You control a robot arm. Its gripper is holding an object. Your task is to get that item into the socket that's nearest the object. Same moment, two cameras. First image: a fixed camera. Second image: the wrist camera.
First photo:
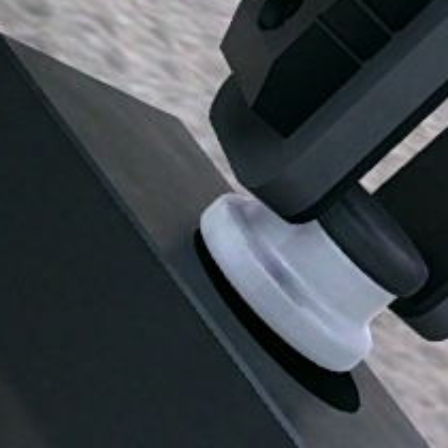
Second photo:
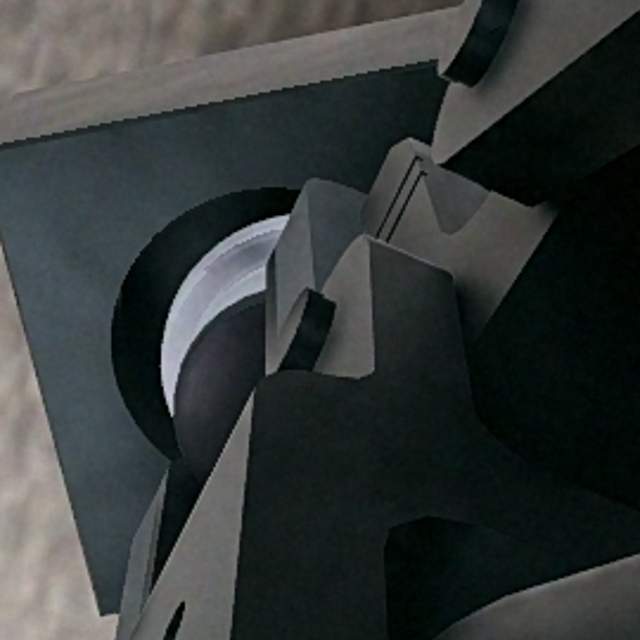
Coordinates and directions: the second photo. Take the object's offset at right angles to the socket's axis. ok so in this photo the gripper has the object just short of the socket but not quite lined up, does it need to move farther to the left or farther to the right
farther to the left
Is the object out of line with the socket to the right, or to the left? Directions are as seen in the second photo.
right
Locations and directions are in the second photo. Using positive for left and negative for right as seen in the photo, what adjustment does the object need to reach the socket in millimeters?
+3 mm
